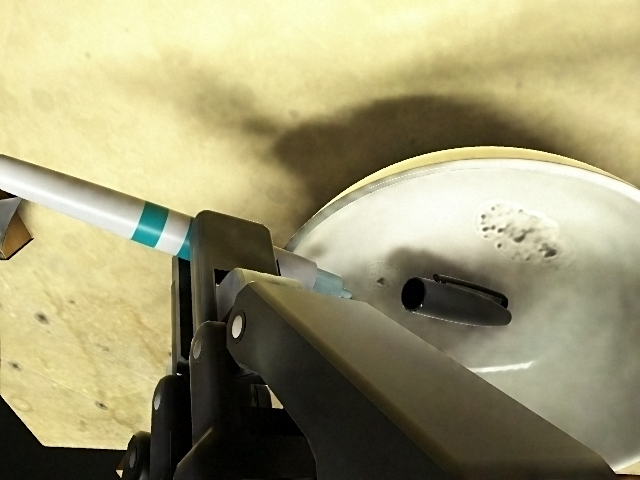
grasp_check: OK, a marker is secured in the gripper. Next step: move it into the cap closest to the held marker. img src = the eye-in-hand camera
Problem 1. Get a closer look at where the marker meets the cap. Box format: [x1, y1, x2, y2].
[270, 200, 480, 410]
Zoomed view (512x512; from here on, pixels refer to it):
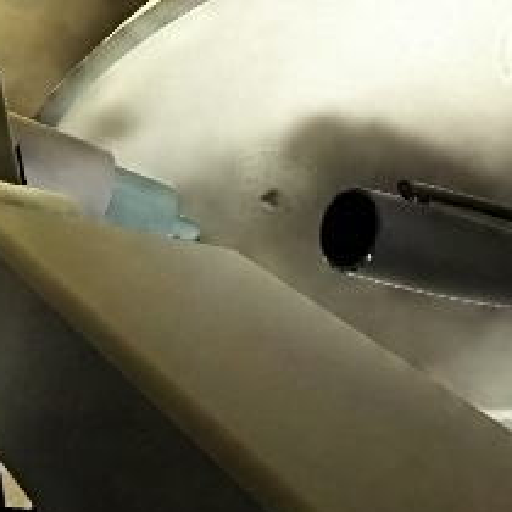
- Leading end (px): (198, 232)
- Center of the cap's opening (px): (348, 228)
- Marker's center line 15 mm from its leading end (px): (100, 198)
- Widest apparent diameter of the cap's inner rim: 77 px
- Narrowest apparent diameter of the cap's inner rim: 53 px
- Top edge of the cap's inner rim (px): (357, 191)
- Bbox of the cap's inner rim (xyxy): [322, 191, 376, 266]
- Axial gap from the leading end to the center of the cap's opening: 23.3 mm
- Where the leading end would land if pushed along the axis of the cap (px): (328, 262)

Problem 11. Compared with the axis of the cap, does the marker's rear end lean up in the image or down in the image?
Up

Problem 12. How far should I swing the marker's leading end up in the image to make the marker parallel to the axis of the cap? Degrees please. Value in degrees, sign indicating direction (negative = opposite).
5.4

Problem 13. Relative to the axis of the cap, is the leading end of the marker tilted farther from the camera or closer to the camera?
Closer

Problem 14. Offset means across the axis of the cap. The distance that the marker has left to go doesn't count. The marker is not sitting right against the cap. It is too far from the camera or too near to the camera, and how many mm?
Too far from the camera, by 2.5 mm.

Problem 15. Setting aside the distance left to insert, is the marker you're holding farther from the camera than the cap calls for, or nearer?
Farther

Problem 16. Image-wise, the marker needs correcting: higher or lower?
Higher
